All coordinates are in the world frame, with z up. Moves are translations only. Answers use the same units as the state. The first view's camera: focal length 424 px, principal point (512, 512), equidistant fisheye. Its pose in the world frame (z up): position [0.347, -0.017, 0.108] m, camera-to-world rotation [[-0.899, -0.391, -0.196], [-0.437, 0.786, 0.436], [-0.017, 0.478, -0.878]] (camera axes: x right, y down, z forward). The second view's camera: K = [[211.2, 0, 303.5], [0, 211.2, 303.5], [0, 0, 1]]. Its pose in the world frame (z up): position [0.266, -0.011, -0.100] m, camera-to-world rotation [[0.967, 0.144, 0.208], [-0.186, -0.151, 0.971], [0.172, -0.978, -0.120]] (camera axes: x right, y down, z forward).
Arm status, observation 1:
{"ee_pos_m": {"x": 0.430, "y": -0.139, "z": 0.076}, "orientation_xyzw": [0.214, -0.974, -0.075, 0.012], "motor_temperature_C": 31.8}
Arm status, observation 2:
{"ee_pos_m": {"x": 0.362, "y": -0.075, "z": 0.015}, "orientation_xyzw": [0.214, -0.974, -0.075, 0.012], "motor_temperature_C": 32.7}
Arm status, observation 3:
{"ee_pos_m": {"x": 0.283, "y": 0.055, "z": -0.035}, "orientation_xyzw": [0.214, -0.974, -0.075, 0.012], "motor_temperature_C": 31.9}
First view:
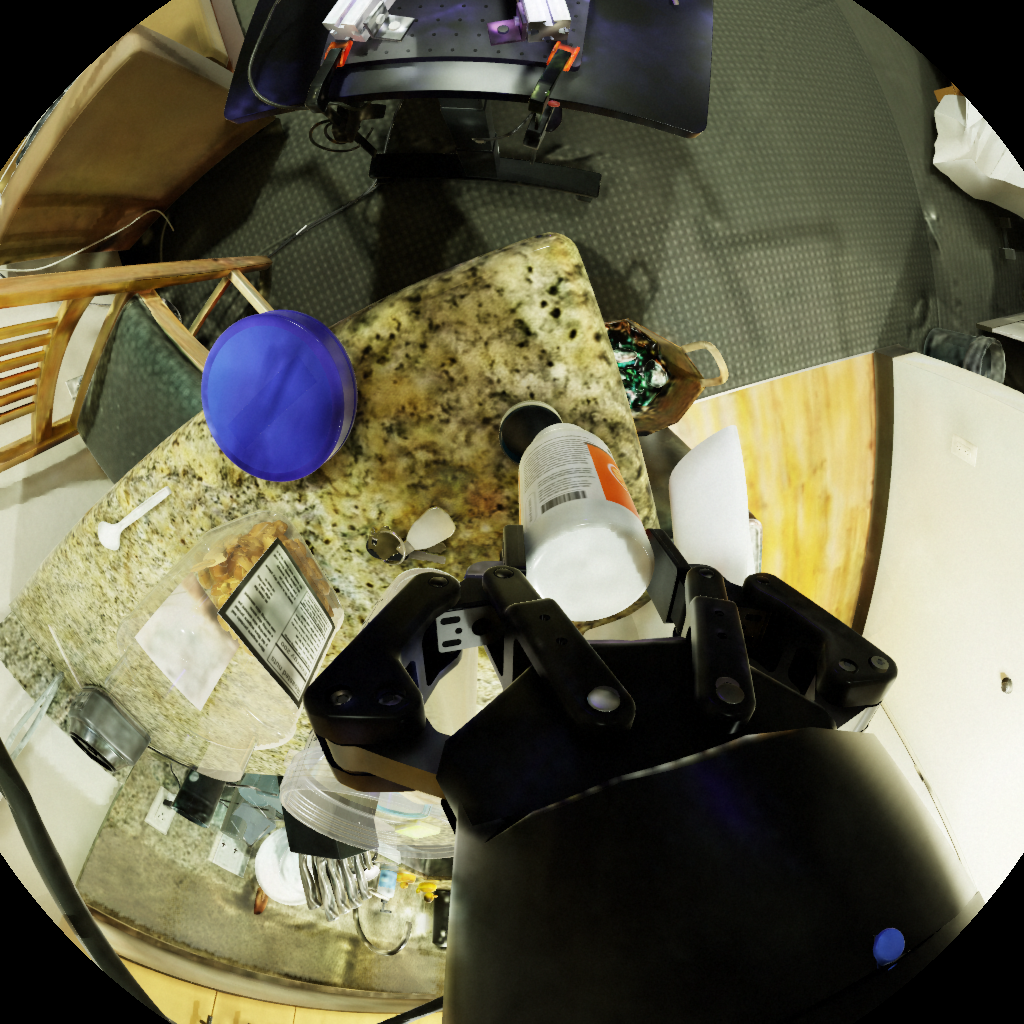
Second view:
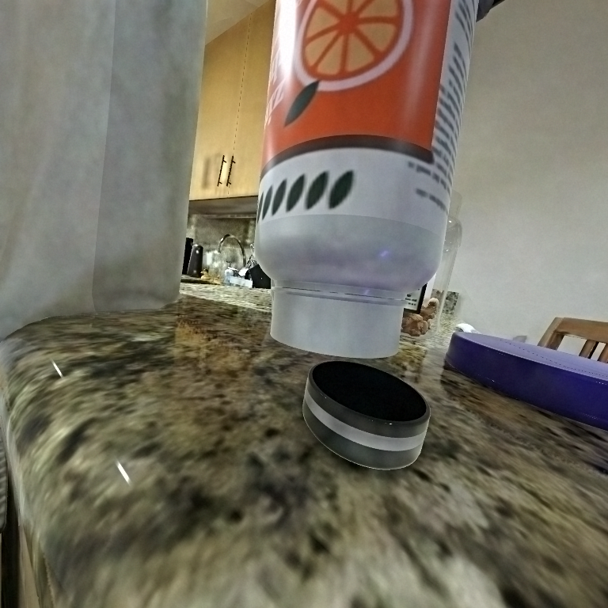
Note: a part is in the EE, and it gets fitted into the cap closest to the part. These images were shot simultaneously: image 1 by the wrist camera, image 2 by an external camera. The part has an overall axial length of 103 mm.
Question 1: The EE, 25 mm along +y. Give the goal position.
{"x": 0.283, "y": 0.080, "z": -0.035}
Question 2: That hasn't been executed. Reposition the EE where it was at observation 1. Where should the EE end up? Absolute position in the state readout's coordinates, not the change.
{"x": 0.430, "y": -0.139, "z": 0.076}
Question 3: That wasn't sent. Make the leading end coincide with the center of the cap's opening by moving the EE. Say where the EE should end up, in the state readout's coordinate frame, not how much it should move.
{"x": 0.300, "y": 0.059, "z": -0.051}
